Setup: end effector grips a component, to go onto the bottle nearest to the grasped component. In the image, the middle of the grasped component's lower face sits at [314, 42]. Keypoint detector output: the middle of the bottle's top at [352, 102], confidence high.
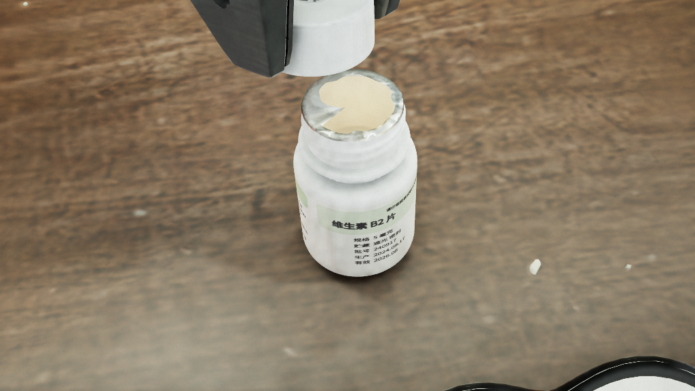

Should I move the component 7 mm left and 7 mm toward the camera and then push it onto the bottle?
No. That move goes the wrong way. Tilt the component's back end 6.8° toward the camera, pivoting on its leading end. Move the component 7 mm right and 7 mm toward the camera. Then guide it straight on.
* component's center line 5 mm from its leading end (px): [313, 21]
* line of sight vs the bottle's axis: 46.1°
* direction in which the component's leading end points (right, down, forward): [0.01, 0.72, 0.69]
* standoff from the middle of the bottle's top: 12 mm
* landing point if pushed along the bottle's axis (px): [317, 84]
